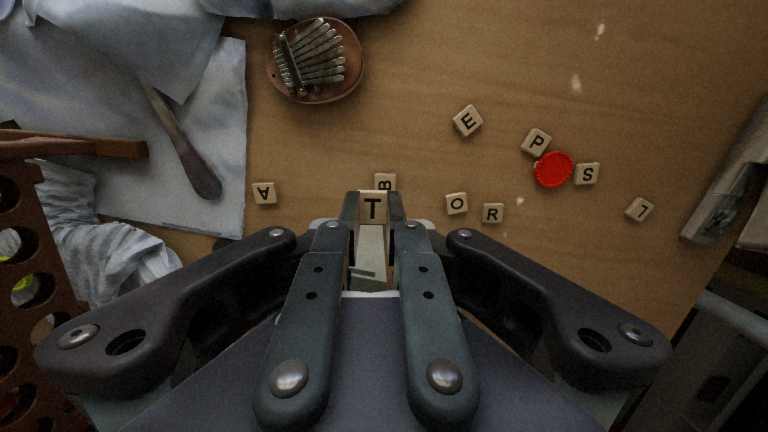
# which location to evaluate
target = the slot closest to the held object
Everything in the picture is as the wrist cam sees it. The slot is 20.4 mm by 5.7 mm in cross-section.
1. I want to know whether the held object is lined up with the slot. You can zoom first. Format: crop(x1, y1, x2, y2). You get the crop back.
crop(300, 160, 460, 320)
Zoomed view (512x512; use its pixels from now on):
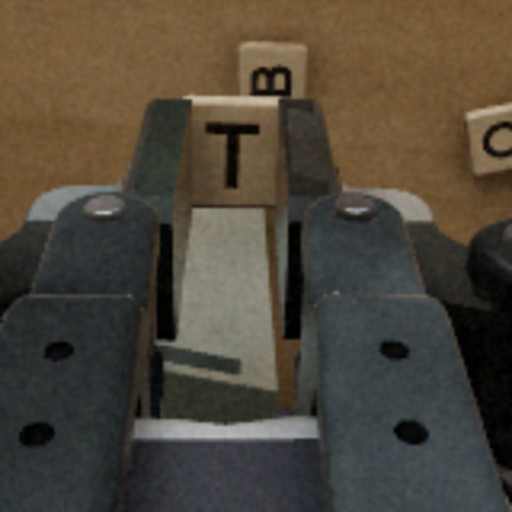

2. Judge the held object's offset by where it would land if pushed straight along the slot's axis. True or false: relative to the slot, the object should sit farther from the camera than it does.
True

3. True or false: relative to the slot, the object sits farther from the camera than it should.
False

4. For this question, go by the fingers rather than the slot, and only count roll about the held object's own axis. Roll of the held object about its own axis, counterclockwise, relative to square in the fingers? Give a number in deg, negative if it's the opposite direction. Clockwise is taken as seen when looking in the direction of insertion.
0

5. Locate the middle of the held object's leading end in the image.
(233, 206)

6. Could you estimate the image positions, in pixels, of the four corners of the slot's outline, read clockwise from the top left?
(140, 340), (241, 360), (242, 376), (136, 356)

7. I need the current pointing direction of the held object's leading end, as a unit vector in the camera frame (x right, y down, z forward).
[-0.03, 0.96, 0.27]

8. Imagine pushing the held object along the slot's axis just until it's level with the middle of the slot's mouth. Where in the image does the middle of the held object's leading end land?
(191, 376)

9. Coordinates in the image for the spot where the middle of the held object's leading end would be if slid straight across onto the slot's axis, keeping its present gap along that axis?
(230, 192)

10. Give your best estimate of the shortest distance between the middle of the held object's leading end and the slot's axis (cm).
0.63
